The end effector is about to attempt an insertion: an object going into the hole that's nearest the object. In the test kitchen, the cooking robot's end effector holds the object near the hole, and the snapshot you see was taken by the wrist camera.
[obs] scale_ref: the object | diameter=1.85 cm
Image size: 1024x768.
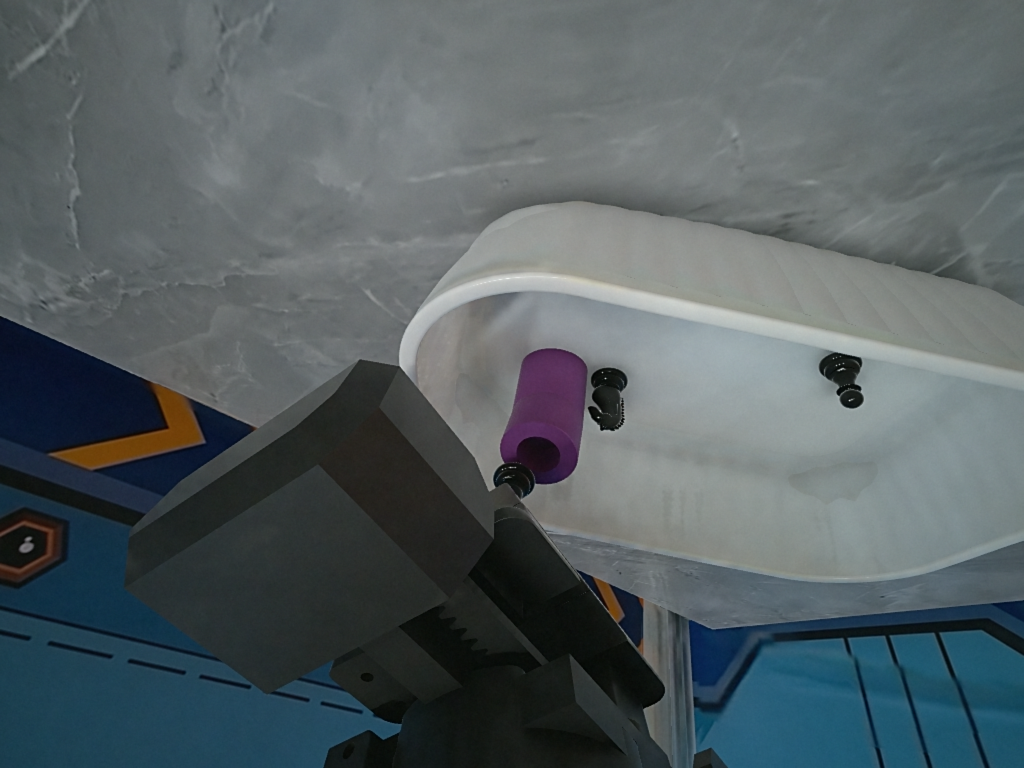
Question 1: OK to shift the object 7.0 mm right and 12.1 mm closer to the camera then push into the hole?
No. Swing the object's tail end 2 degrees left and 3 degrees farther from the camera, pivoting on its leading end. Then make that move, and slide it straight in.
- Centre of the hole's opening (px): [538, 454]
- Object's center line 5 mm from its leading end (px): [512, 485]
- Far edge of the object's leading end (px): [510, 493]
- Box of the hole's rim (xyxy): [516, 436, 560, 472]
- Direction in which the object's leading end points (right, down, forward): [0.16, -0.46, 0.87]
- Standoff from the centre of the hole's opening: 5.2 mm
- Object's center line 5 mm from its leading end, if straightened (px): [512, 485]
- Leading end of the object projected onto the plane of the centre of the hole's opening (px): [517, 470]
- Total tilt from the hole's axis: 4 degrees
